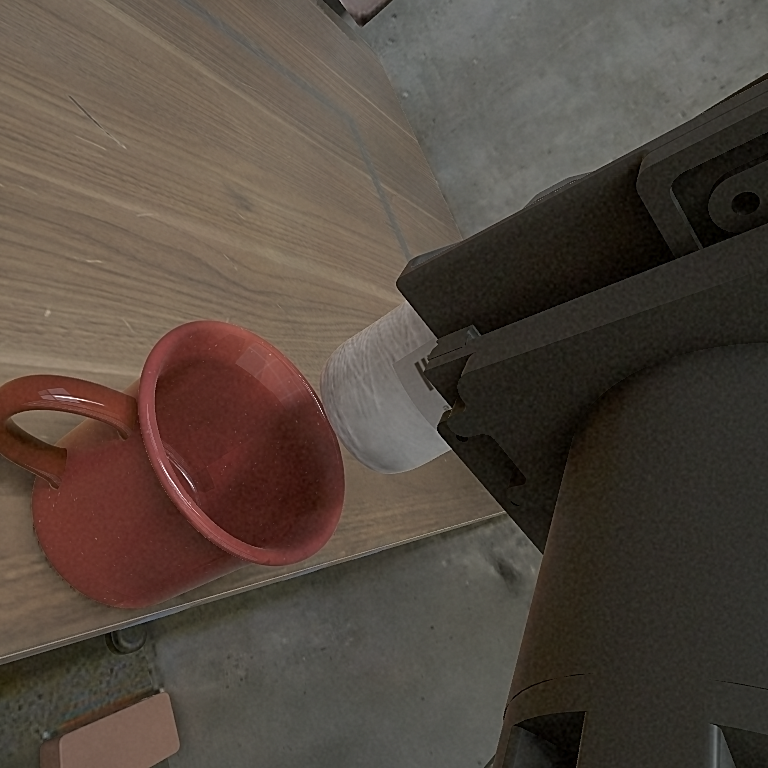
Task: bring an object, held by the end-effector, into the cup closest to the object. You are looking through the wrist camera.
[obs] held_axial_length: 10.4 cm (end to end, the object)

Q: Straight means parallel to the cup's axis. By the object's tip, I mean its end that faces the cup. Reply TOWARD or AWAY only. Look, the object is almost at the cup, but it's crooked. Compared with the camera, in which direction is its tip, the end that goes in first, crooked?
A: TOWARD

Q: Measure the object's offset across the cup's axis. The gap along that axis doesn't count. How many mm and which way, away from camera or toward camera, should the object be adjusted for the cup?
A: 10.0 mm toward the camera.

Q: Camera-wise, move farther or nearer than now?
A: Nearer

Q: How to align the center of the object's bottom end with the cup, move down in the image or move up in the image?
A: up
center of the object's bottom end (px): (355,418)
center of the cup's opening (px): (260,433)
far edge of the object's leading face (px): (376,405)
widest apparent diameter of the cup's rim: 245 px
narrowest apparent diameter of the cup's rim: 157 px
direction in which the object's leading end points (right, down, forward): [-0.79, 0.48, 0.39]
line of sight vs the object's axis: 63.5 deg
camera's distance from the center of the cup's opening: 22.9 cm
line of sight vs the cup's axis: 51.3 deg

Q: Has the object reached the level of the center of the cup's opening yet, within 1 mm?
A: no
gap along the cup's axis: 31.6 mm
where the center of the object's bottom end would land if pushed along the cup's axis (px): (291,454)
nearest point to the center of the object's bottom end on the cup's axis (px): (324,395)
